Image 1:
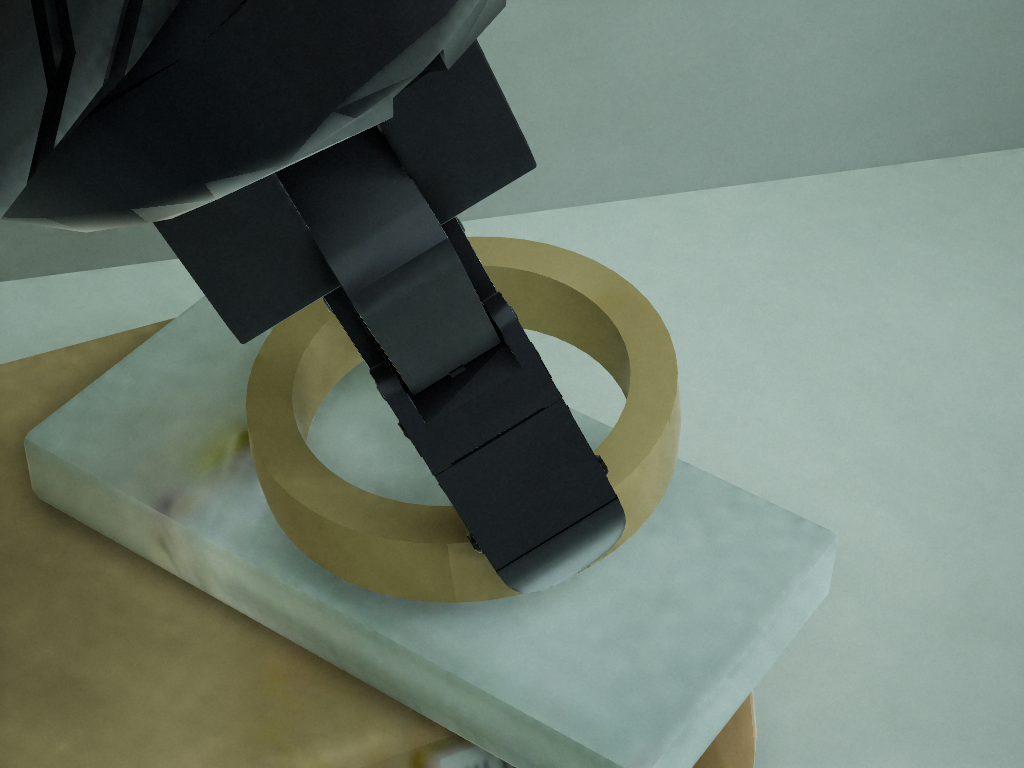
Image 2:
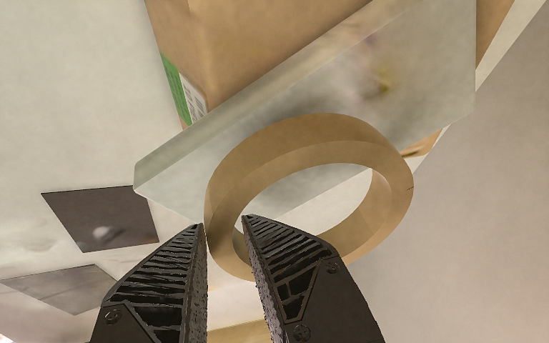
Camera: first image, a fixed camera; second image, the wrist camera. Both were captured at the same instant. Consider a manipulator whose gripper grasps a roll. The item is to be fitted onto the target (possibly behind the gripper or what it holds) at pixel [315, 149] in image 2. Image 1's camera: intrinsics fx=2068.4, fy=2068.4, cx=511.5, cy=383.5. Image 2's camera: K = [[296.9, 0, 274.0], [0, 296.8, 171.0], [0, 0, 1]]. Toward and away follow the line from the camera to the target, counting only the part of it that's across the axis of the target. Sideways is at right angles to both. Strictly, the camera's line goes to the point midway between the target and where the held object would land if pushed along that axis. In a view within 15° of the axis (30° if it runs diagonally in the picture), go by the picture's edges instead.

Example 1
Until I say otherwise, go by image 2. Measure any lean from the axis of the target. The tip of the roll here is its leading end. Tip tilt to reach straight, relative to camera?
6° toward the camera.

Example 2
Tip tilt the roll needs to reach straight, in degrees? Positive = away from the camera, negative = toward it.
-6°

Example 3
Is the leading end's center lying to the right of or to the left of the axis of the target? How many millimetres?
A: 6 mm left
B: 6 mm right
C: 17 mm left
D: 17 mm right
C

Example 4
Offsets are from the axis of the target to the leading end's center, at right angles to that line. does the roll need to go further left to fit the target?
no
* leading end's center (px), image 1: (468, 439)
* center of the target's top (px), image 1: (423, 481)
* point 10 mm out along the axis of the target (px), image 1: (422, 451)
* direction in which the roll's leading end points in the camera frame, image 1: [0.07, 0.71, 0.70]
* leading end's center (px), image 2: (301, 196)
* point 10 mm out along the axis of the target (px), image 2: (321, 162)
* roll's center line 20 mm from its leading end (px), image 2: (314, 227)
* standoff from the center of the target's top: 26 mm
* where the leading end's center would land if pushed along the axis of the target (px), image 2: (287, 160)
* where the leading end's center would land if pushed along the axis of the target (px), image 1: (468, 518)

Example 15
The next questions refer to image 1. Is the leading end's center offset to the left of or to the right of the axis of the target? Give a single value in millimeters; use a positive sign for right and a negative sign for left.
+11
